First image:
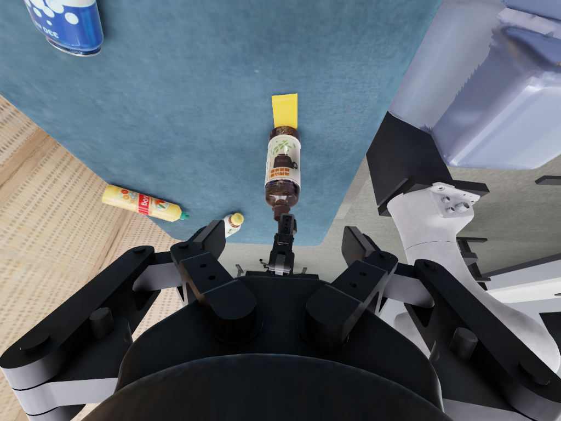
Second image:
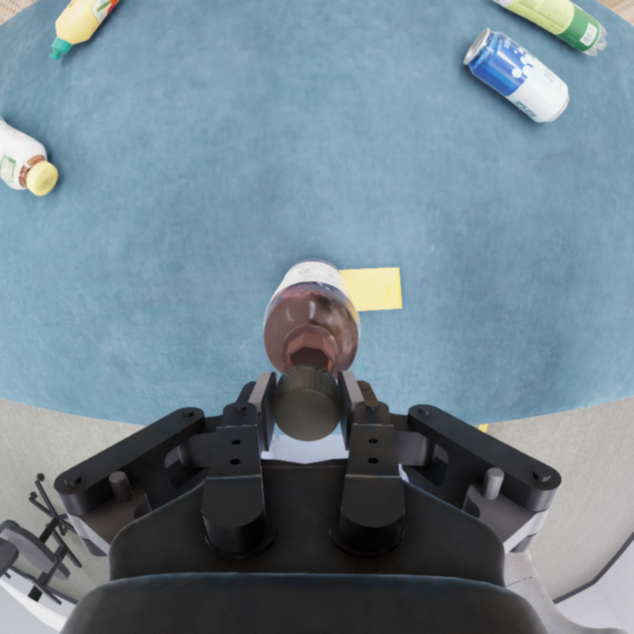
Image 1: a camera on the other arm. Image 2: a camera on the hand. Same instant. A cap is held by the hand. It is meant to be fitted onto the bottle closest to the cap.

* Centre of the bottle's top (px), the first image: (280, 218)
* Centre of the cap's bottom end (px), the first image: (287, 221)
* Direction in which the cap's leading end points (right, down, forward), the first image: [-0.03, -0.86, 0.50]
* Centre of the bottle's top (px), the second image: (309, 367)
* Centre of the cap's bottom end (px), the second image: (307, 392)
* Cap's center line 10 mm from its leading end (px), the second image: (307, 404)
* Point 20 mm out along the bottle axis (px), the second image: (308, 387)
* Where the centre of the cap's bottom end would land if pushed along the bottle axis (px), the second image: (307, 387)
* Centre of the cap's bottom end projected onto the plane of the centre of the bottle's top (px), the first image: (287, 219)
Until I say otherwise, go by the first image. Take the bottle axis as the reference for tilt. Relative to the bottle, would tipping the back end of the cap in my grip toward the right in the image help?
No
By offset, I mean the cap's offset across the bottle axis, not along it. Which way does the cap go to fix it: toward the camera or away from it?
Toward the camera, 1 mm.
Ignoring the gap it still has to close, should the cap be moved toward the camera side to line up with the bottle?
Yes
